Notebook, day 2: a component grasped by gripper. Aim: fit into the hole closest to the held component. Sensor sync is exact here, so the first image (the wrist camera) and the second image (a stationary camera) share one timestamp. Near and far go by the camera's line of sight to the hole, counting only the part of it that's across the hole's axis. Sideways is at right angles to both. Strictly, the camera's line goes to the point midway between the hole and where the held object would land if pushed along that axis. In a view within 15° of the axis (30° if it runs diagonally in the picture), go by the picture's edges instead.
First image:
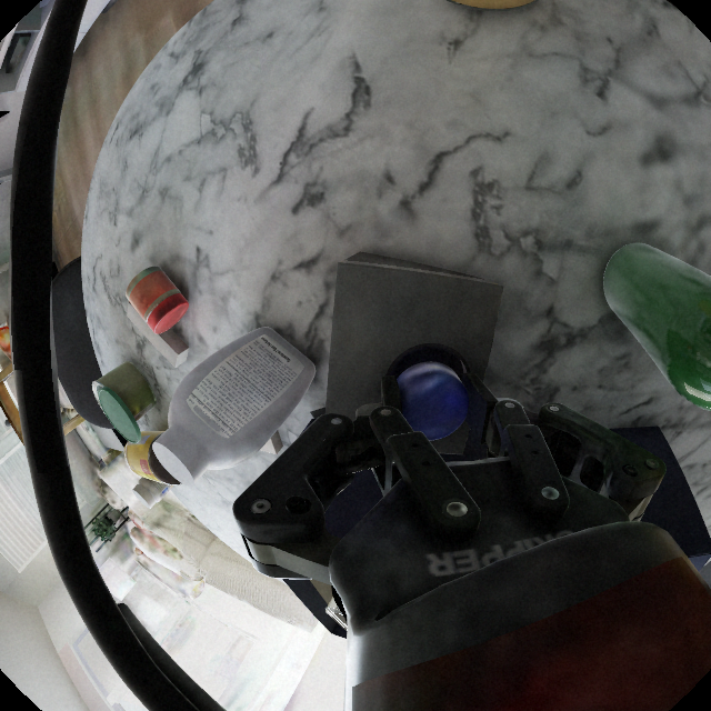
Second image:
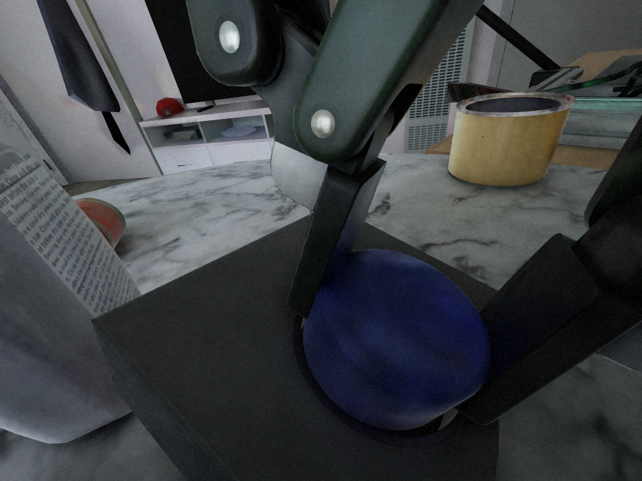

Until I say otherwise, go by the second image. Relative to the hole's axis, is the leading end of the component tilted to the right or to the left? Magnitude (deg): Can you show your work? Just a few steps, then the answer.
Leading end at [377, 342]
10 mm back along its center line: [393, 319]
If it were straight, that would be at [392, 316]
The difference has a component of 2.1 px to the right
At about 4.63 px/mm, that's 2.1 / 4.63 = 0.5 mm
Its tail end leans asin(0.5 / 10) = 3° that way, so its leading end points to the left
=> Left, 3°
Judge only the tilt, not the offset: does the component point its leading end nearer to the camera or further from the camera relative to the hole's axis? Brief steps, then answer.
If it were straight, the component would be seen about 43° from end-on
It's seen about 40° from end-on
Its tail end leans 43 - 40 = 3° nearer to the camera, so its leading end points further from the camera
=> Further
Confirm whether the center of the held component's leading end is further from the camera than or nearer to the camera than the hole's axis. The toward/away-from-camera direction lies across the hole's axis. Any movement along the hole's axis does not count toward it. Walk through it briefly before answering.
The second image: leading end at [377, 342], hole at [381, 341]
The first image: leading end at [426, 394], hole at [428, 386]
Let g be the gap along the axis, d the offset away from the second image's camera, and s the offset to the right in the second image
s ≈ -0.8 mm
In the second image it looks -0.7 mm out along the axis: 0.69 g + 0.73 d + 0.01 s = -0.7
In the first image it looks 4.0 mm out along the axis: 0.43 g - 0.79 d + 0.43 s = 4.0
Solving: g = 3.1 mm, d = -3.8 mm
=> Nearer
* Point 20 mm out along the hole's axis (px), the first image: [434, 403]
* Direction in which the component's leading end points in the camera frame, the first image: [0.02, -0.37, 0.93]
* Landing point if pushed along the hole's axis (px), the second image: [373, 349]
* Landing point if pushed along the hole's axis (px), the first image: [425, 392]
